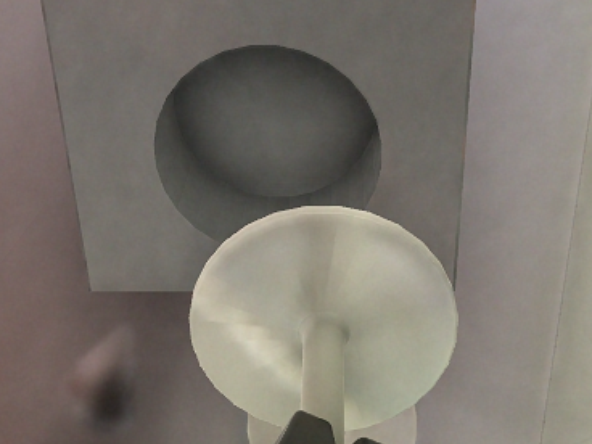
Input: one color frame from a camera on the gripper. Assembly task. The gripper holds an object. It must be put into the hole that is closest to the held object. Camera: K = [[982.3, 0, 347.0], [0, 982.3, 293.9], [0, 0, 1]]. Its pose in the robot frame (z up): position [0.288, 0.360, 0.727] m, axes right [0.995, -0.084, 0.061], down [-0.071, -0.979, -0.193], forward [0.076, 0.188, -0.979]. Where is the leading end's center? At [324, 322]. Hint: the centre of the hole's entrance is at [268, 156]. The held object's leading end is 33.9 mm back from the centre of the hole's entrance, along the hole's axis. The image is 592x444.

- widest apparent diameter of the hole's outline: 229 px
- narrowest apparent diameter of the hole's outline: 207 px
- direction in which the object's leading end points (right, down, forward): [-0.01, -0.54, 0.84]
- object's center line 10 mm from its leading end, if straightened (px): [322, 367]
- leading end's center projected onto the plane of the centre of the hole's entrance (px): [327, 203]
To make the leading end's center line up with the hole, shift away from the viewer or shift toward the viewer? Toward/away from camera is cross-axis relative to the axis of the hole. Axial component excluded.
toward
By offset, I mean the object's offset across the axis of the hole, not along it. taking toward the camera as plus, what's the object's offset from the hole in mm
-7 mm
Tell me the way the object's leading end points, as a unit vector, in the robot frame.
[0.09, 0.68, -0.72]
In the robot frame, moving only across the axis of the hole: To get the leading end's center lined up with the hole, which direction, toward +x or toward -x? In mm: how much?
9 mm -x
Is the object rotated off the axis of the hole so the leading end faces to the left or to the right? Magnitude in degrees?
0 degrees
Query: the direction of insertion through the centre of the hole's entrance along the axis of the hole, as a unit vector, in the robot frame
[0.10, 0.69, -0.72]
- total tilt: 0 degrees
